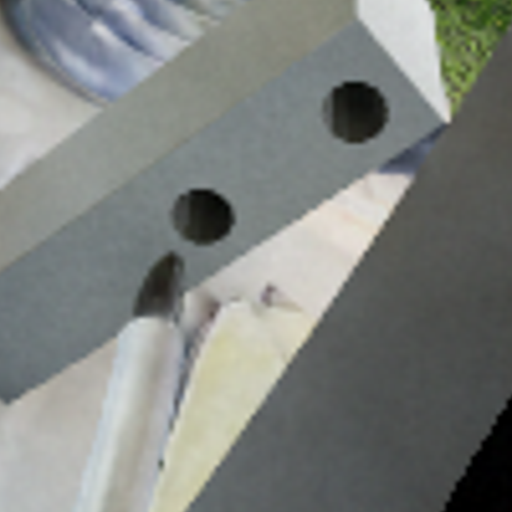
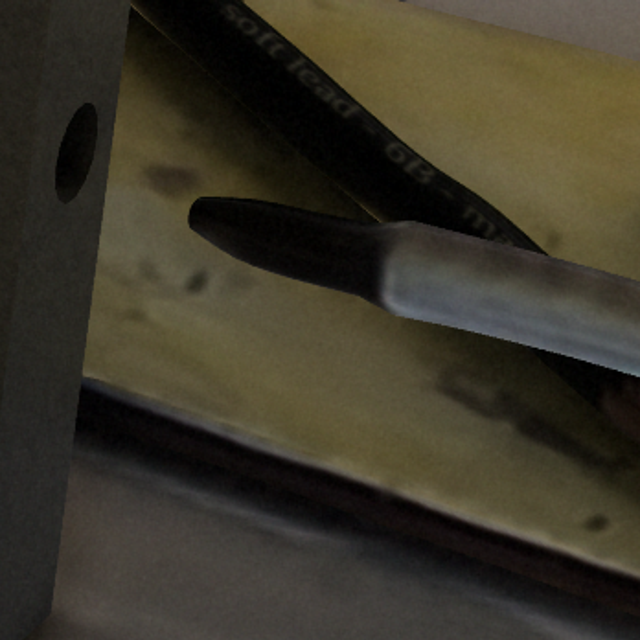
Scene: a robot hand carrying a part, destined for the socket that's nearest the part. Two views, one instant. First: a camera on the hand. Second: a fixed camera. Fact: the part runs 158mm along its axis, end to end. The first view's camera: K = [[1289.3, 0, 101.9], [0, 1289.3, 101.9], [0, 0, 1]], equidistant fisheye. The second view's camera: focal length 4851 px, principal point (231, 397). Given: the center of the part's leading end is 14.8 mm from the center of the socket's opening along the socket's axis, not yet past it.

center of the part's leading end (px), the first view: (172, 260)
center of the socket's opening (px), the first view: (201, 217)
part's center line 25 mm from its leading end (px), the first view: (148, 353)
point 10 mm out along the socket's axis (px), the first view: (194, 249)
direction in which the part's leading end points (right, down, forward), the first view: [0.18, -0.44, 0.88]
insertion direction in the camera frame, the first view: [0.18, -0.45, 0.88]
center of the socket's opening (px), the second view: (76, 153)
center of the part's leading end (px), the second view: (192, 212)
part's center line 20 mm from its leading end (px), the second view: (368, 261)
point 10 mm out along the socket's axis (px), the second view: (162, 177)
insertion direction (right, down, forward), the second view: [-0.92, -0.26, 0.29]
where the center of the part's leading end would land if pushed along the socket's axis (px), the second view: (64, 177)
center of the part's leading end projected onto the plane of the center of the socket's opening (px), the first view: (183, 212)
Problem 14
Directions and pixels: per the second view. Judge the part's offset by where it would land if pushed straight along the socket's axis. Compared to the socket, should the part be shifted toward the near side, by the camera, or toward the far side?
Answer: Toward the far side, 1.6 mm.
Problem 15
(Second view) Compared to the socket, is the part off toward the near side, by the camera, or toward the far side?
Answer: Toward the near side, 1.6 mm.
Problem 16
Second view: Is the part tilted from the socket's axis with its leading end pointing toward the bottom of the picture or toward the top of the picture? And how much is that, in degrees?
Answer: 0°
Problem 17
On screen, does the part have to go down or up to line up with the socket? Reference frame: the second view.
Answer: Up
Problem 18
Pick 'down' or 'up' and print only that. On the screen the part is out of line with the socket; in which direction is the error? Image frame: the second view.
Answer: down
